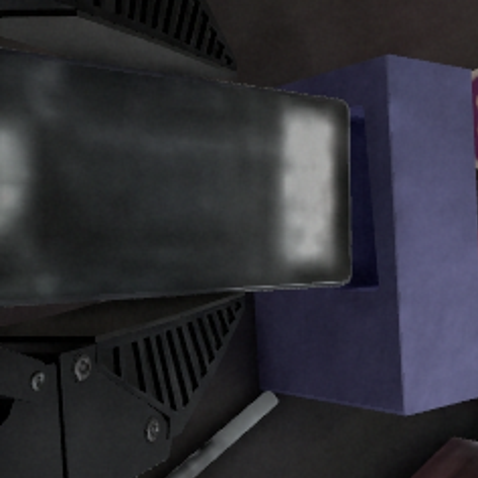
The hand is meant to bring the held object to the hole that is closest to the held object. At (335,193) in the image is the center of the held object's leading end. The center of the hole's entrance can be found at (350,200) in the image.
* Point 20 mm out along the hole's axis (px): (297,199)
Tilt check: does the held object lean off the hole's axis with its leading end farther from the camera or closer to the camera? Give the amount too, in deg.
0°
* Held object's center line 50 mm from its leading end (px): (168,185)
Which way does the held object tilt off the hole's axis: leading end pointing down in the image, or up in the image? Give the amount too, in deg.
Down, 1°
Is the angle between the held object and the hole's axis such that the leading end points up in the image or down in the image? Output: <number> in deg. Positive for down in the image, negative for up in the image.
1
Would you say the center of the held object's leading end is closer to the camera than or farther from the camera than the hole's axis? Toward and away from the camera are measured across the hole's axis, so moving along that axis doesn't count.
Closer
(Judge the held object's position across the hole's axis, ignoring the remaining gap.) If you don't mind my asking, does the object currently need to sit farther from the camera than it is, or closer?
farther
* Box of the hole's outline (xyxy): [324, 107, 378, 291]
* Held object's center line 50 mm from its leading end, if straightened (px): (168,190)
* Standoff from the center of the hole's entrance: 1.7 cm
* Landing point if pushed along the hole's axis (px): (381,193)
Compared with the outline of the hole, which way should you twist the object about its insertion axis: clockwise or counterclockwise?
Twist it counterclockwise.
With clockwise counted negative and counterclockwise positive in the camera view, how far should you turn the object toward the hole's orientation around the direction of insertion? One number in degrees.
+5°
